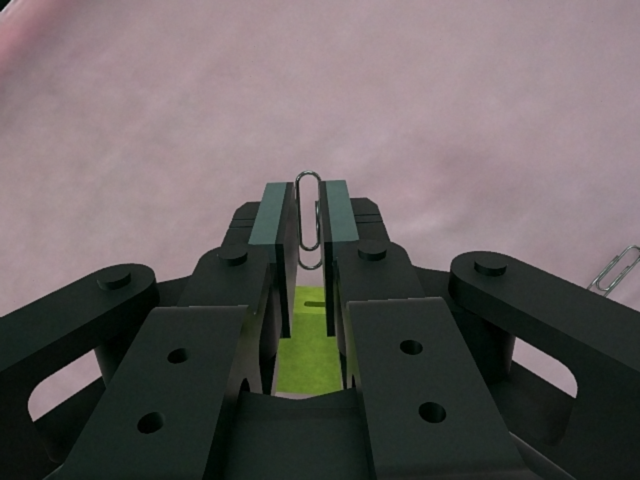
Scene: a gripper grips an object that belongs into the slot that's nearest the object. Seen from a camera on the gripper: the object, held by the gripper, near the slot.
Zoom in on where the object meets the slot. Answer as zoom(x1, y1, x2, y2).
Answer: zoom(190, 120, 450, 380)
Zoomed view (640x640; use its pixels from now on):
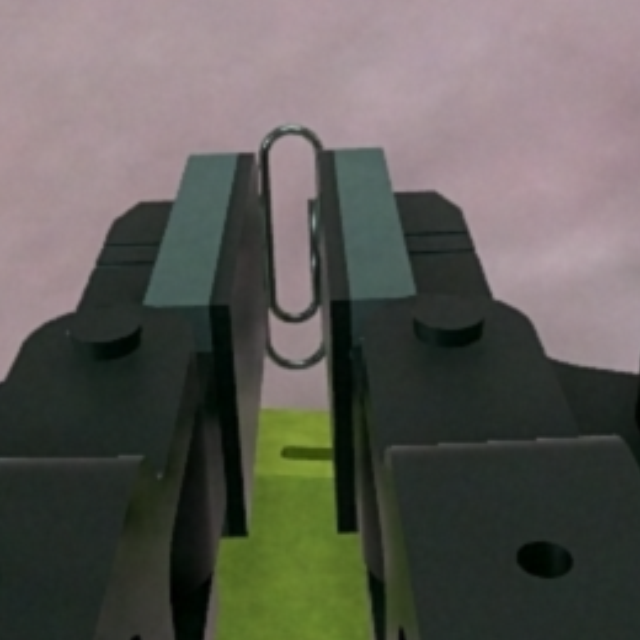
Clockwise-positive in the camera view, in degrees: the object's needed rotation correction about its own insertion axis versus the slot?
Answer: 9.4°
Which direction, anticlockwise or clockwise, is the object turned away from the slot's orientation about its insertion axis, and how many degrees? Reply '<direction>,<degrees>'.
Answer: anticlockwise,9.4
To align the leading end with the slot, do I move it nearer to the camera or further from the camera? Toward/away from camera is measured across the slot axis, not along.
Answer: further
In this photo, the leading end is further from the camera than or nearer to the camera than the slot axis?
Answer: nearer
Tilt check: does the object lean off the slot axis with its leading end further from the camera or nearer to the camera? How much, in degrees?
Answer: 2.8° nearer
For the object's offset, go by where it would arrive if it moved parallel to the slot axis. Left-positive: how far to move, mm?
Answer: -2.1 mm
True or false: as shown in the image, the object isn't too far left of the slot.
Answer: False
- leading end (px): (297, 369)
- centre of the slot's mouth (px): (318, 454)
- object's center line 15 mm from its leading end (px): (291, 246)
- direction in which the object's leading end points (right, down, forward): [0.03, 0.92, 0.39]
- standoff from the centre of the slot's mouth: 16.0 mm
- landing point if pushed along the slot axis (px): (302, 486)
